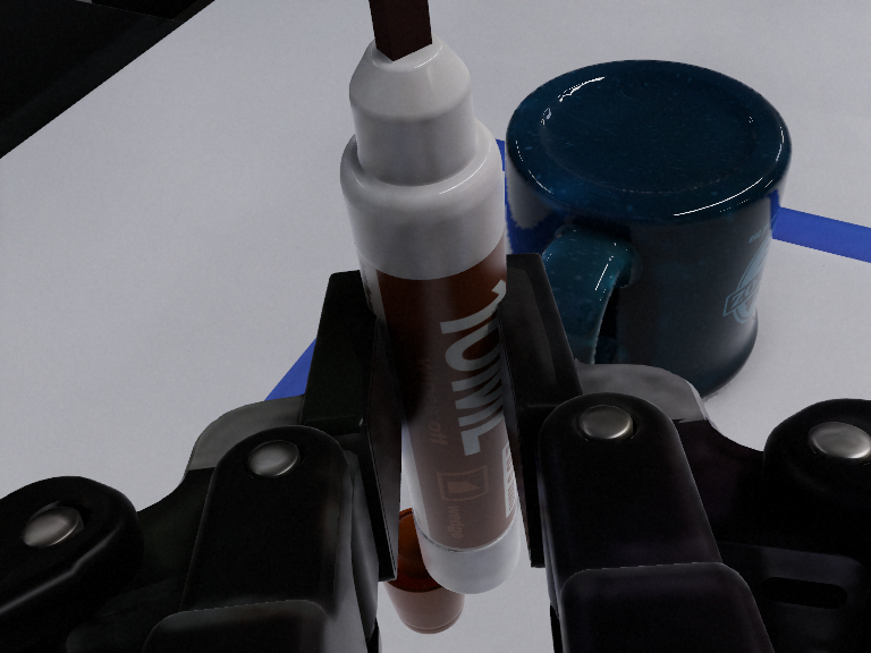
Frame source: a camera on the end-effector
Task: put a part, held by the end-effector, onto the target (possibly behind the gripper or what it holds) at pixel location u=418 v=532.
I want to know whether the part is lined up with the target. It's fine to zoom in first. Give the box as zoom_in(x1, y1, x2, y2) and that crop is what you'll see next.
zoom_in(380, 393, 640, 653)
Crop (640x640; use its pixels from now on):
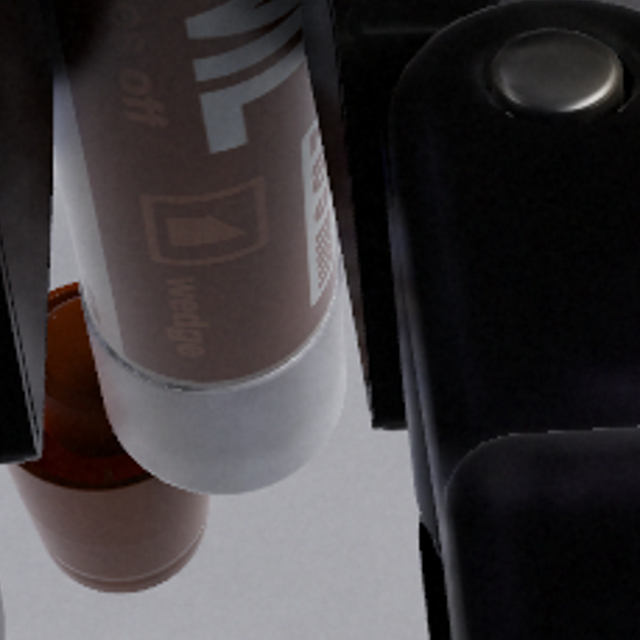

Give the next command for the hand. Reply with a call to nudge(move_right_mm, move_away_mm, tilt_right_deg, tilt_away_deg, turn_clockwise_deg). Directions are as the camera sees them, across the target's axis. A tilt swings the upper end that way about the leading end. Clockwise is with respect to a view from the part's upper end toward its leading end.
nudge(-9.3, 7.1, 1, 4, 0)

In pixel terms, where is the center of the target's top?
(94, 343)

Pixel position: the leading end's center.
(224, 381)

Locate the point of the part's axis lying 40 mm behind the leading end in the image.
(184, 78)

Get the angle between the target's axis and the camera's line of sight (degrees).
32°

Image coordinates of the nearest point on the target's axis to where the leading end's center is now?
(89, 316)

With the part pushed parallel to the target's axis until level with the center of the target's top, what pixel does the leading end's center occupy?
(226, 407)
